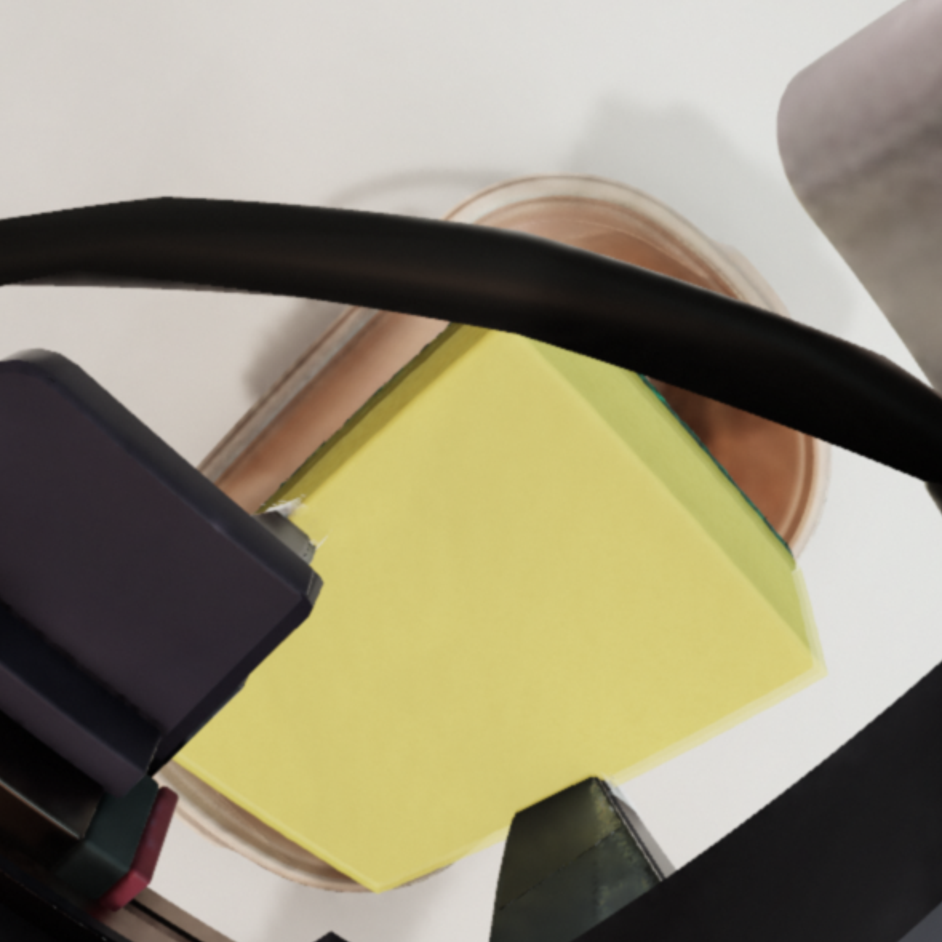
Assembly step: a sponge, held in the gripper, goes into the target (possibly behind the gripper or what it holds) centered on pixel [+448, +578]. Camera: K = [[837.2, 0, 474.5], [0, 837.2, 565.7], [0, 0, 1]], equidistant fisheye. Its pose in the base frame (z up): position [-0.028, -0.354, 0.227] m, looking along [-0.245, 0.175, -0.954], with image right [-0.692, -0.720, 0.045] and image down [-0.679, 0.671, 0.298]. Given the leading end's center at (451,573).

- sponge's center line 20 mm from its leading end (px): (431,645)
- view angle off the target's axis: 18°
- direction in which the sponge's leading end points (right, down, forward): [0.14, -0.59, 0.79]
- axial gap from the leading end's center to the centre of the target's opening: 29 mm
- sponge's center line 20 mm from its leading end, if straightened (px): (453,611)
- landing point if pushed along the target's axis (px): (448,532)
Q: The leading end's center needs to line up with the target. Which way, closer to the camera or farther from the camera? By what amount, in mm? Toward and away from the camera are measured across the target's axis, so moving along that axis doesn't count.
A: 11 mm farther
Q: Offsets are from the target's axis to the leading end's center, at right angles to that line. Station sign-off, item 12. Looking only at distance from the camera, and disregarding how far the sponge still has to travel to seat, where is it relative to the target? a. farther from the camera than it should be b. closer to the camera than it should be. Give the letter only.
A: b
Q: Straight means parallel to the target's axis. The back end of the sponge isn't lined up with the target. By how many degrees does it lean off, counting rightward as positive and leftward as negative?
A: -11°
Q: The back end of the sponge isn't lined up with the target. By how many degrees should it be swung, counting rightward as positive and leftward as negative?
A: +11°
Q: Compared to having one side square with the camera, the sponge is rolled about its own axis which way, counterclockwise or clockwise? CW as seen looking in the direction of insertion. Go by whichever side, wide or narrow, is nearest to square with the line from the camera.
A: clockwise
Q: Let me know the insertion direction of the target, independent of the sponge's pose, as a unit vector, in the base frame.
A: [0.00, 0.00, -1.00]
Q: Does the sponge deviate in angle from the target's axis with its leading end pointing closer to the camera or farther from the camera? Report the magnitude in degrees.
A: 19° closer
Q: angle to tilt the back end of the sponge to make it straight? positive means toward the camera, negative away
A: +19°
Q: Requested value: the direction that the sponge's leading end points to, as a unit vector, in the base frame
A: [0.11, -0.36, -0.93]
